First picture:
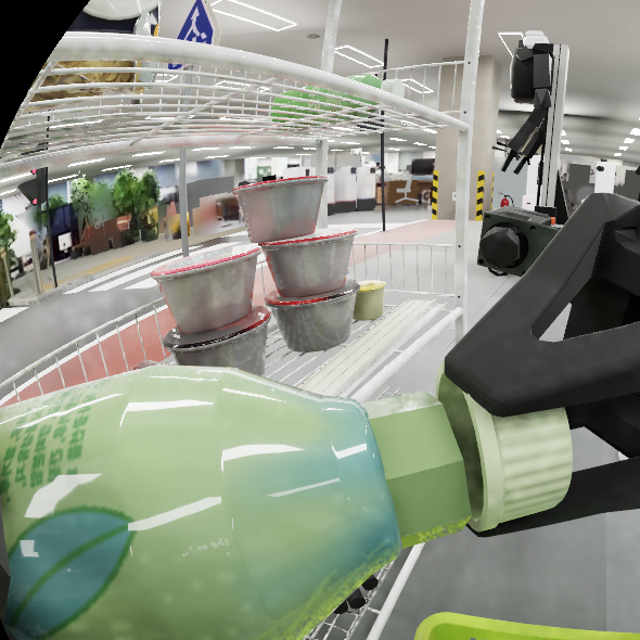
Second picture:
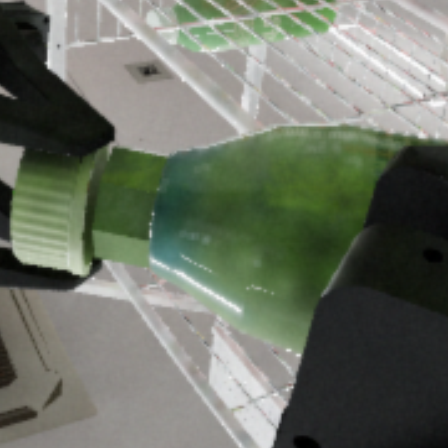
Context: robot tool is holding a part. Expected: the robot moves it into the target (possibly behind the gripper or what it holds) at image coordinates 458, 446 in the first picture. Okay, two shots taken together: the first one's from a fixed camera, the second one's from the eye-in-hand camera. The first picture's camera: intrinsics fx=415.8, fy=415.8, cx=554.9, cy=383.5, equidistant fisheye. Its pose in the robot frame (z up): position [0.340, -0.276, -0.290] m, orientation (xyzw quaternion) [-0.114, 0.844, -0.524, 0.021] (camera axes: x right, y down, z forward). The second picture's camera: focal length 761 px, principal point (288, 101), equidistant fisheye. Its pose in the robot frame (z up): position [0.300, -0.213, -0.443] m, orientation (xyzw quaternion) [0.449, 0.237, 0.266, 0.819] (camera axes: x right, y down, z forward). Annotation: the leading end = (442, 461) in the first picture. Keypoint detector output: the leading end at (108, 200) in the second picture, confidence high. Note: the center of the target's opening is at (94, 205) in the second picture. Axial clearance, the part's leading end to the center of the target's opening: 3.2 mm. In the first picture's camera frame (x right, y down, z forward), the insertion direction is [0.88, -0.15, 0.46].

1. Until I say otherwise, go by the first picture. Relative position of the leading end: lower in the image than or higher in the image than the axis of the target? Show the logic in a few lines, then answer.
Leading end at (442, 461), target at (458, 446)
Gap along the axis ≈ 3.2 mm
Pushed straight in, it lands at (459, 457)
Its miss has a component of 11.5 px down in the image
Scale that way ≈ 5.39 px/mm
Offset = 11.5 / 5.39 = 2.1 mm
So: lower
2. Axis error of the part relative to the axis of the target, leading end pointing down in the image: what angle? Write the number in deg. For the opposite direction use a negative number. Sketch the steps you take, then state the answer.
Leading end at (442, 461)
50 mm back along its center line: (185, 521)
If it were straight, that would be at (188, 506)
The difference has a component of 14.1 px down in the image
At about 5.77 px/mm, that's 14.1 / 5.77 = 2.4 mm
Its tail end leans asin(2.4 / 50) = 3° that way, so its leading end points up in the image
So: -3
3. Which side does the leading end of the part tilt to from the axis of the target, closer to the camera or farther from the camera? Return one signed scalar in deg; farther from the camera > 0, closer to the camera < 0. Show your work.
Leading end at (442, 461)
50 mm back along its center line: (185, 521)
If it were straight, that would be at (188, 506)
The difference has a component of 6.7 px closer to the camera
At about 2.17 px/mm, that's 6.7 / 2.17 = 3.1 mm
Its tail end leans asin(3.1 / 50) = 4° that way, so its leading end points farther from the camera
So: 4
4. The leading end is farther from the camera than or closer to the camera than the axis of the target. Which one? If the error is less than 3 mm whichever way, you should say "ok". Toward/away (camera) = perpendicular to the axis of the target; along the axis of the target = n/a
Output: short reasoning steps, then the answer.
The first picture: leading end at (442, 461), target at (458, 446)
The second picture: leading end at (108, 200), target at (94, 205)
Let g be the gap along the axis, d the offset away from the first picture's camera, and s the offset downward in the first picture
s ≈ 2.1 mm
In the first picture it looks 3.4 mm out along the axis: 0.98 g + 0.22 d = 3.4
In the second picture it looks -1.7 mm across the axis (down is positive): -0.97 d - 0.24 s = -1.7
Solving: g = 3.2 mm, d = 1.2 mm
So: ok
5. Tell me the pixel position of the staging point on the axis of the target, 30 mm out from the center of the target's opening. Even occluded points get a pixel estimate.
(297, 476)
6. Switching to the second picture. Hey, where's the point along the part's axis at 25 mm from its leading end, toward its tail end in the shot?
(217, 220)
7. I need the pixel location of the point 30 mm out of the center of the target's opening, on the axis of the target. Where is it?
(225, 223)
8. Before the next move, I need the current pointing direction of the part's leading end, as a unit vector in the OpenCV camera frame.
[-0.99, -0.17, -0.01]
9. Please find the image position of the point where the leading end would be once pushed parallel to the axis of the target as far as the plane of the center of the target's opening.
(94, 198)
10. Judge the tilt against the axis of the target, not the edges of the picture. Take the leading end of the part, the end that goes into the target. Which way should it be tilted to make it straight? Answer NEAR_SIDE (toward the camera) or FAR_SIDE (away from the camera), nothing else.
NEAR_SIDE
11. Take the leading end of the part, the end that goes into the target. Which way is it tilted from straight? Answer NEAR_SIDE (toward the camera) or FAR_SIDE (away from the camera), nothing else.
FAR_SIDE
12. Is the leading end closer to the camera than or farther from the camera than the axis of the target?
closer
